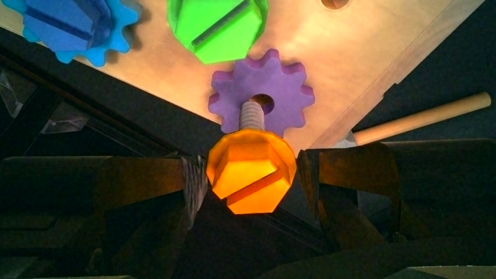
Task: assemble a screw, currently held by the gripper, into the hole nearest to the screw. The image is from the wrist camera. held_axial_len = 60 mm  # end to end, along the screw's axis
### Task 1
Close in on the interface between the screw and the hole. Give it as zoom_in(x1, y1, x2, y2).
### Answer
zoom_in(210, 80, 330, 200)
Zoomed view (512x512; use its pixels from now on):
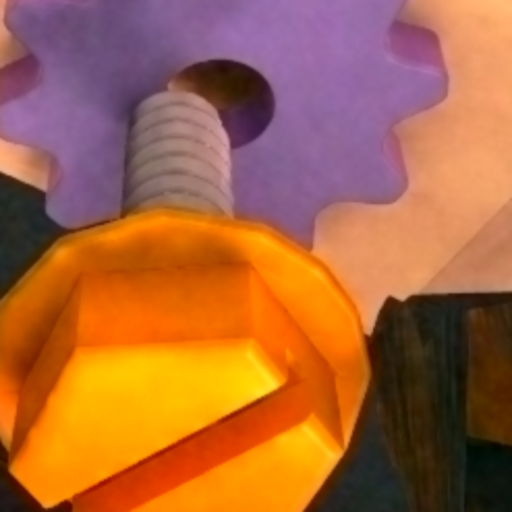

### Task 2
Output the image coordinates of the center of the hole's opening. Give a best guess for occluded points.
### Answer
(217, 107)

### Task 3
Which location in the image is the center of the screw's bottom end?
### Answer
(174, 129)

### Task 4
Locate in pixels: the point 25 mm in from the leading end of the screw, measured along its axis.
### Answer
(173, 241)

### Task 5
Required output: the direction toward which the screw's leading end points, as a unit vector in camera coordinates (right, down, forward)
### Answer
[0.01, -0.52, 0.85]

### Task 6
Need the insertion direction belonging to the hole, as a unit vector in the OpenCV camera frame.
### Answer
[0.00, -0.67, 0.75]

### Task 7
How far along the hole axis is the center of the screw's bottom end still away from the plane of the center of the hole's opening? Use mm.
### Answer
4 mm

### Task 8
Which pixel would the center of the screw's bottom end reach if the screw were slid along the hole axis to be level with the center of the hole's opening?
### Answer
(174, 107)

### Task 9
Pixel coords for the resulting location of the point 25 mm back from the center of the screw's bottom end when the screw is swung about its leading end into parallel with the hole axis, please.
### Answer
(177, 275)

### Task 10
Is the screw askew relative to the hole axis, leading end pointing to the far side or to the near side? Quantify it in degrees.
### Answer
10° to the far side
